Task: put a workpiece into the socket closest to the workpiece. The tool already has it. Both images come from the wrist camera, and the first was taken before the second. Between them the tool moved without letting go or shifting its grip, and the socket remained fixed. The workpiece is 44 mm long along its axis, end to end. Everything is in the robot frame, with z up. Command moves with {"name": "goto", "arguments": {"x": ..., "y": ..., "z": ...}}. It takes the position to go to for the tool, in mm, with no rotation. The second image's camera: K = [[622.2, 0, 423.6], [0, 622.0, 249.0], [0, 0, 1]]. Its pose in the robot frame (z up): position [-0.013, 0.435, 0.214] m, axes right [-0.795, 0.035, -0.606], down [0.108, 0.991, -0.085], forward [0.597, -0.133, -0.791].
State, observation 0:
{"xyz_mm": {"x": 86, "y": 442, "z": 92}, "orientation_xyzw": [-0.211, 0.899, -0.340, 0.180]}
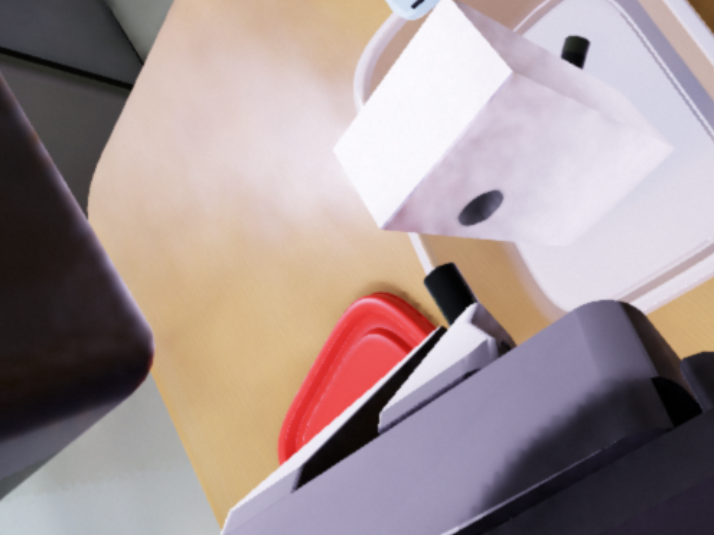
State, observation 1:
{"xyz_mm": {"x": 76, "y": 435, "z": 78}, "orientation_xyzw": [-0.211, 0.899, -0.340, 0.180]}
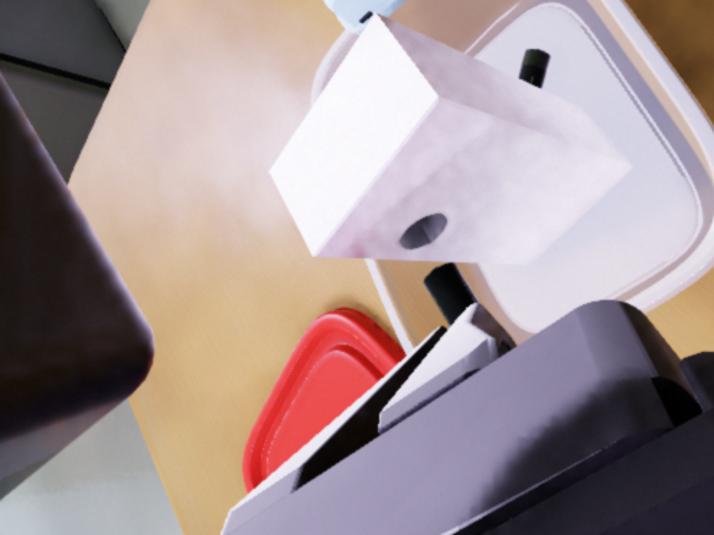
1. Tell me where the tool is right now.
{"x": 76, "y": 435, "z": 78}

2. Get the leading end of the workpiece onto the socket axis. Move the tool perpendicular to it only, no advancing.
{"name": "goto", "arguments": {"x": 74, "y": 434, "z": 77}}

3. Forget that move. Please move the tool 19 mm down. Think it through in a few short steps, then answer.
Now at {"x": 76, "y": 435, "z": 78}
Move by {"x": 0, "y": 0, "z": -19}
x: 76 + 0 = 76
y: 435 + 0 = 435
z: 78 - 19 = 59
=> {"name": "goto", "arguments": {"x": 76, "y": 435, "z": 59}}

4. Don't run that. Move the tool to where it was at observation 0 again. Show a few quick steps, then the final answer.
Now at {"x": 76, "y": 435, "z": 78}
Move by {"x": 10, "y": 7, "z": 14}
x: 76 + 10 = 86
y: 435 + 7 = 442
z: 78 + 14 = 92
=> {"name": "goto", "arguments": {"x": 86, "y": 442, "z": 92}}
